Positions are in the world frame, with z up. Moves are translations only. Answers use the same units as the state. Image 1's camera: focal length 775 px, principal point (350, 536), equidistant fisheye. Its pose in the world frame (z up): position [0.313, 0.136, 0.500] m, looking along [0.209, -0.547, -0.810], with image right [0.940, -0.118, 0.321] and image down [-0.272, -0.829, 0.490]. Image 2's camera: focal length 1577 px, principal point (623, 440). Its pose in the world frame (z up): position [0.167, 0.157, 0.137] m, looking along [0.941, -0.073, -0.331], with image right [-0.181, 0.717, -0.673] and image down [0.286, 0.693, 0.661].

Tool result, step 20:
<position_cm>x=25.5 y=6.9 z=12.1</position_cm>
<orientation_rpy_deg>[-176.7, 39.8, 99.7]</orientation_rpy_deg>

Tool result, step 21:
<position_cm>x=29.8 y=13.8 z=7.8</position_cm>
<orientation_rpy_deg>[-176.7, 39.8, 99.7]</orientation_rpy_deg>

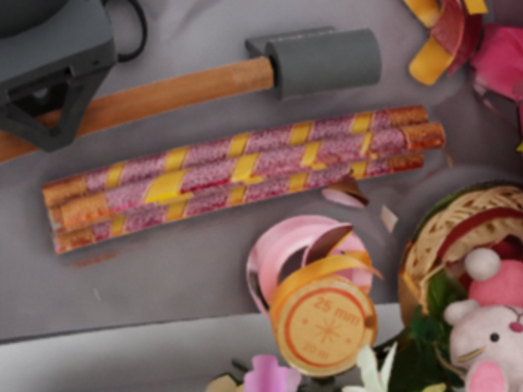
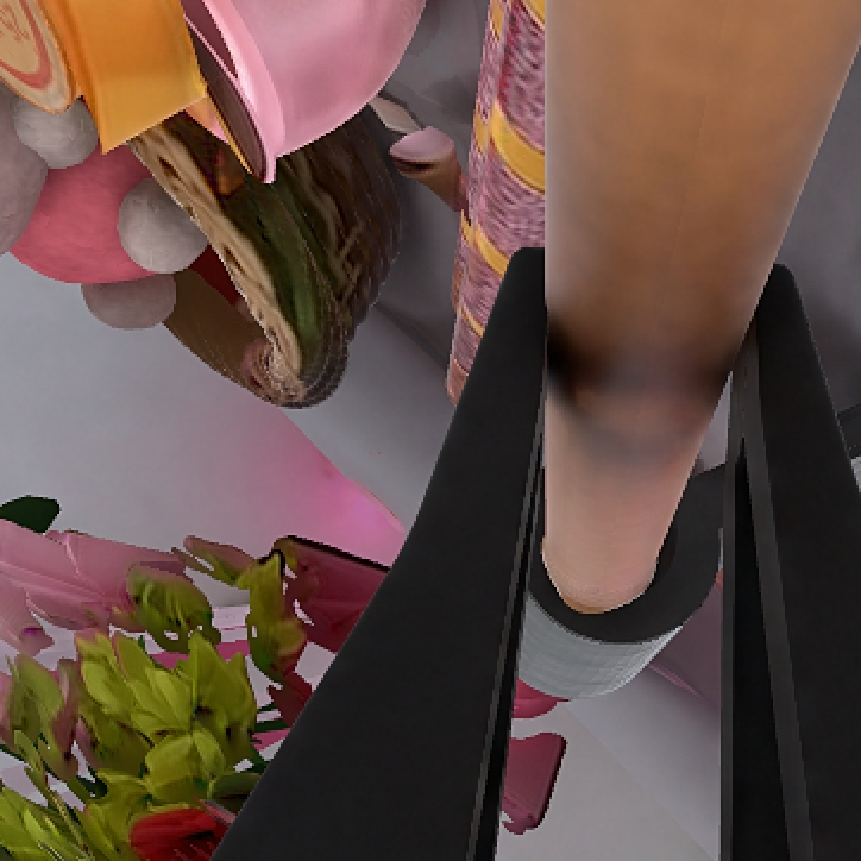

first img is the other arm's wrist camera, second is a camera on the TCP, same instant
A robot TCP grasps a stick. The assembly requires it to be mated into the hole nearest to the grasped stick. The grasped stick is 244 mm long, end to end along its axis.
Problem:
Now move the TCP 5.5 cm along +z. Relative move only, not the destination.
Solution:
x=0.0 y=0.0 z=5.5
